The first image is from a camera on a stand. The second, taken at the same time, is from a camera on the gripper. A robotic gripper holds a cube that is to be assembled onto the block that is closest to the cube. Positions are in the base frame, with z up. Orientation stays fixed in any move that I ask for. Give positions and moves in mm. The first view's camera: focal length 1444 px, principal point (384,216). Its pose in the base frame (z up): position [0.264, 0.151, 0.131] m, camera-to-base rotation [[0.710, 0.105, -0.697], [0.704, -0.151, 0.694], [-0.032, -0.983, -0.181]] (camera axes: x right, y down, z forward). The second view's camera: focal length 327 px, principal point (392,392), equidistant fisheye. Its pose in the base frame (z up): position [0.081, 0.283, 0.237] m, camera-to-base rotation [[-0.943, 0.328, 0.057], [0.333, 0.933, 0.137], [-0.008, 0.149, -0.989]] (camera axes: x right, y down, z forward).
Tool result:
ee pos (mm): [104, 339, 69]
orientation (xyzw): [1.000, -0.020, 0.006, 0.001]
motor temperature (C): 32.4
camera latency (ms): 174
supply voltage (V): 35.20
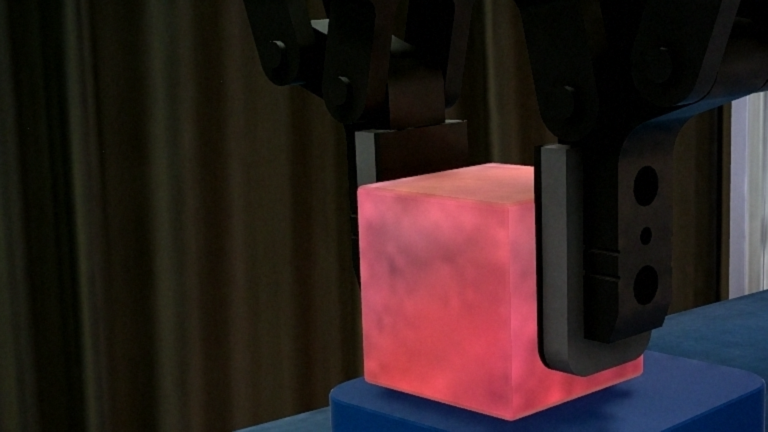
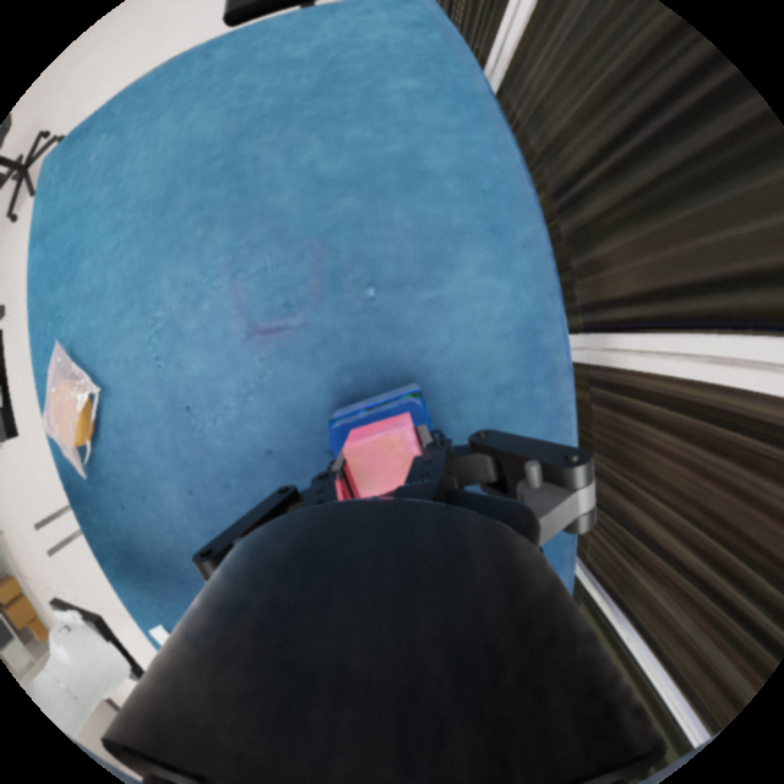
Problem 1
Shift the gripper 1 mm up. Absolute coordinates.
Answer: [104, 339, 70]
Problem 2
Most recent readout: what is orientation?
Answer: [1.000, -0.020, 0.006, 0.001]
